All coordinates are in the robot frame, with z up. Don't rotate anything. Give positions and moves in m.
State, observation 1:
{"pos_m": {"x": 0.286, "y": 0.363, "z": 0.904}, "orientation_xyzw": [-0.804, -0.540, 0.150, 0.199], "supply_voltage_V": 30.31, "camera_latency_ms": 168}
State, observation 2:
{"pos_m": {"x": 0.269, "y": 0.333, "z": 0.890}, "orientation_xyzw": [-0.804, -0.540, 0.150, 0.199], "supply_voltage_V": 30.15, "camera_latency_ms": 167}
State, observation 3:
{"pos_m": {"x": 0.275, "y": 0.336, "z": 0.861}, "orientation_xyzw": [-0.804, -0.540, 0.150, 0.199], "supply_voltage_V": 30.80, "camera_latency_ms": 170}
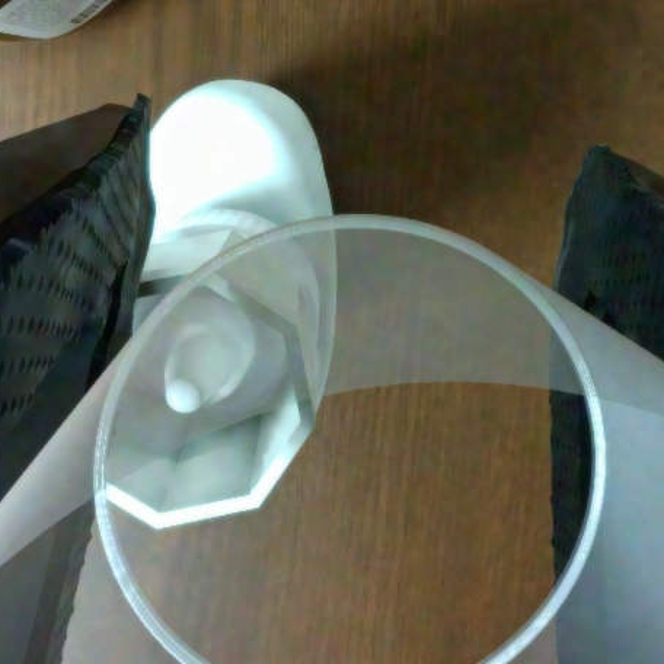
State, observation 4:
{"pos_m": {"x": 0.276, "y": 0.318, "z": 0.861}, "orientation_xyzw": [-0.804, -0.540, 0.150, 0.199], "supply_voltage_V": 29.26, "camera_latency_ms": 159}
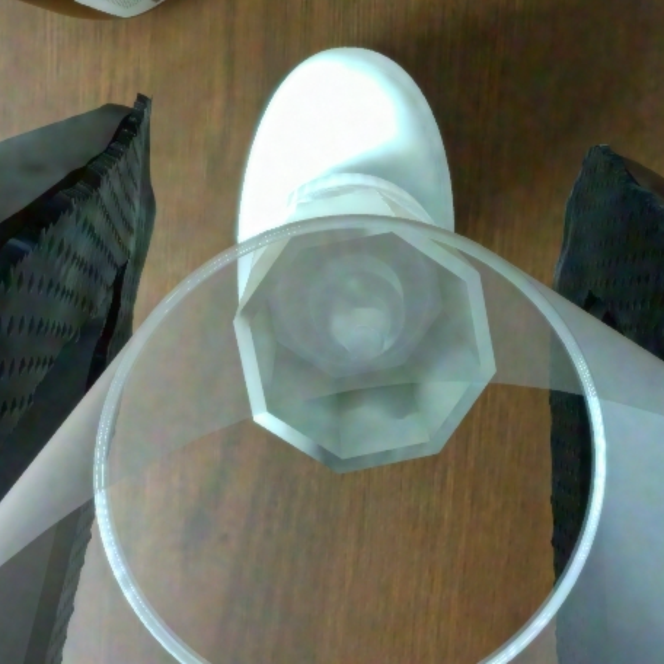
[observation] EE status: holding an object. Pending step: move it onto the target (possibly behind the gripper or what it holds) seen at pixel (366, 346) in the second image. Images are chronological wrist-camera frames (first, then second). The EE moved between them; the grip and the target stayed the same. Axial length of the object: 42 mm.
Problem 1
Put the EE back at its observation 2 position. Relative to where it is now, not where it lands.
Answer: {"x": -0.007, "y": 0.015, "z": 0.029}

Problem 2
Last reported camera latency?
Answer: 159 ms
